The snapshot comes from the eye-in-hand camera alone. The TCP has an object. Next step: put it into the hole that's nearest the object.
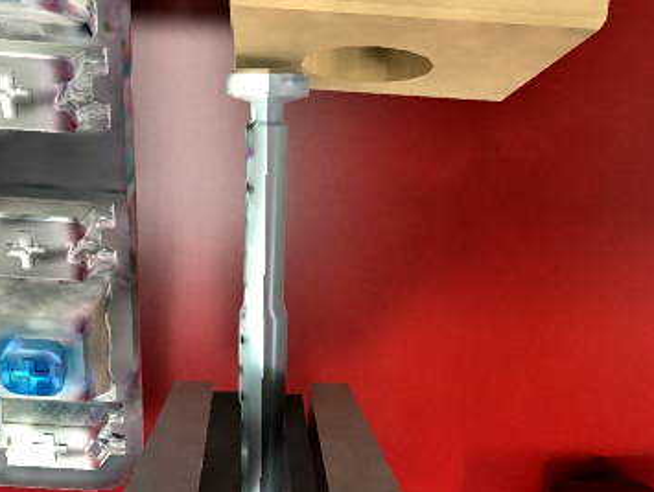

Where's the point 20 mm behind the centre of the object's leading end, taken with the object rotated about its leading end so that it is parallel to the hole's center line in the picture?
[255, 307]
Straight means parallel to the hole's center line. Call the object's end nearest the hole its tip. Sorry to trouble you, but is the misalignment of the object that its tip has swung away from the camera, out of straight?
No
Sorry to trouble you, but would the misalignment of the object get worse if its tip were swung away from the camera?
No
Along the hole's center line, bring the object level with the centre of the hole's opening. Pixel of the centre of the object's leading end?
[268, 60]
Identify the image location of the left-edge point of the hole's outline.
[301, 62]
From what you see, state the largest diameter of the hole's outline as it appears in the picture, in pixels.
131 px
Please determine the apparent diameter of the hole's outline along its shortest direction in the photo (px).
36 px
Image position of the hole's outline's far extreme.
[362, 82]
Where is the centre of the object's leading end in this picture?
[268, 69]
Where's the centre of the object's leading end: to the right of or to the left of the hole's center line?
left
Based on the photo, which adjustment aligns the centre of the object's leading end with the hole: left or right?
right
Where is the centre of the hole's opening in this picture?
[366, 65]
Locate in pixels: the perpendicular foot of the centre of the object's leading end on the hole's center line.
[366, 74]
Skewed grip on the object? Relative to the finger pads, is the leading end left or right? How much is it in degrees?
right, 1°
